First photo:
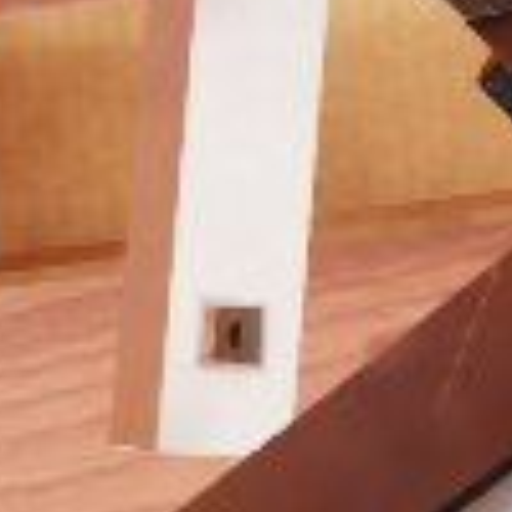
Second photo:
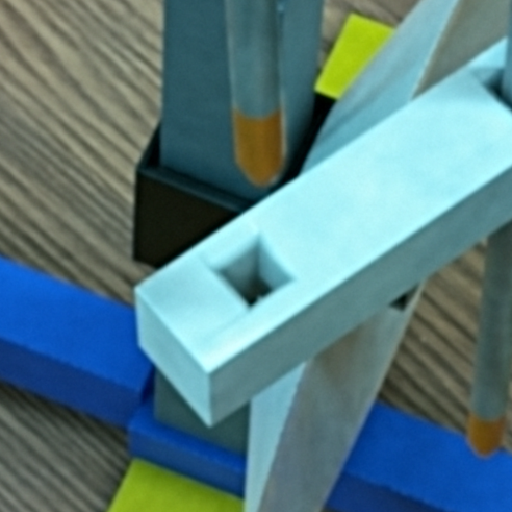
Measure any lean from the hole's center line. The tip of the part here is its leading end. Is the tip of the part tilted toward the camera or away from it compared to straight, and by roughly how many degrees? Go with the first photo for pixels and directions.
Away from the camera, 7°
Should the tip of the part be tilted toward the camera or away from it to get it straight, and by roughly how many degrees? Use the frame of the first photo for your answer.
Toward the camera, 7°
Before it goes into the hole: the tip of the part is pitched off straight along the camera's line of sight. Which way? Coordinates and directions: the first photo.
Away from the lens
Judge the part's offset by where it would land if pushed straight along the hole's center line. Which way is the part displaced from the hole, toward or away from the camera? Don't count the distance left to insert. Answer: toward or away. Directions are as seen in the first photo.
away
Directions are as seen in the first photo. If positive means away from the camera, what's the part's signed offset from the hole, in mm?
+3.0 mm
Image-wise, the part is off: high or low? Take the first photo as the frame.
Low
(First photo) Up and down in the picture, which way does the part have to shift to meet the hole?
Up
